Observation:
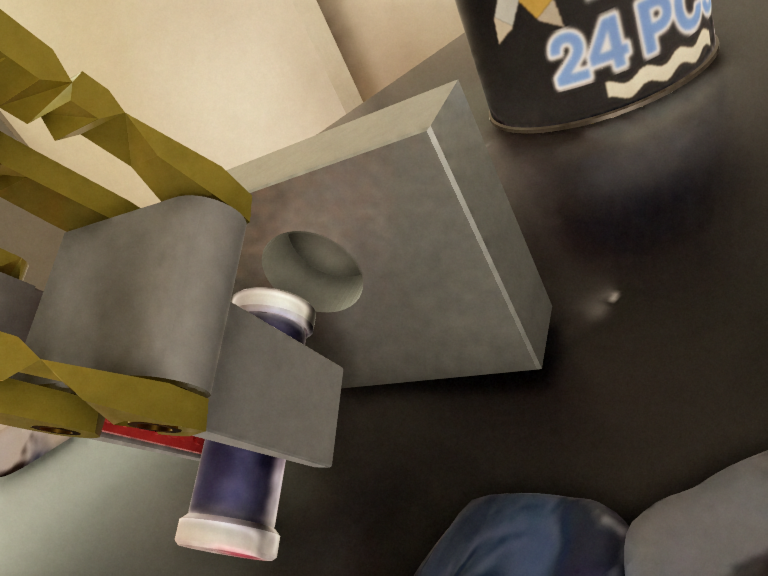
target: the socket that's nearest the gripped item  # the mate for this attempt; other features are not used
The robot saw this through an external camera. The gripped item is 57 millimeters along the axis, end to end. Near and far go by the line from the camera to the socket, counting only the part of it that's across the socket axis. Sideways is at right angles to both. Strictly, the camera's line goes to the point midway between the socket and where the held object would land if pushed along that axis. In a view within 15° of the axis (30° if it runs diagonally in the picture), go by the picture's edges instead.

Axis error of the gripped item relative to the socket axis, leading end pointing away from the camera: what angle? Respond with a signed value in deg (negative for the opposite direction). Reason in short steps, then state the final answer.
If it were straight, the gripped item would be seen about 52° from end-on
It's seen about 65° from end-on
Its tail end leans 65 - 52 = 13° away from the camera, so its leading end points towards the camera
Answer: -13
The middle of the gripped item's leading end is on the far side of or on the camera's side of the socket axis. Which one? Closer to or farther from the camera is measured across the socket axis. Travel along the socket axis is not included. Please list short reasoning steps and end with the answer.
Leading end at (273, 306), socket at (311, 273)
Gap along the axis ≈ 4.4 mm
Pushed straight in, it lands at (281, 295)
Its miss has a component of 34.1 px away from the camera
Scale that way ≈ 2.61 px/mm
Offset = 34.1 / 2.61 = 13.1 mm
Answer: far side
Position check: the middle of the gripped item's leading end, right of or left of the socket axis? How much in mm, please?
left, 3.2 mm
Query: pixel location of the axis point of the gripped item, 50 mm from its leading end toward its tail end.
(217, 511)
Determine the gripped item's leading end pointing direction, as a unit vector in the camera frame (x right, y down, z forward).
[0.15, -0.86, 0.49]
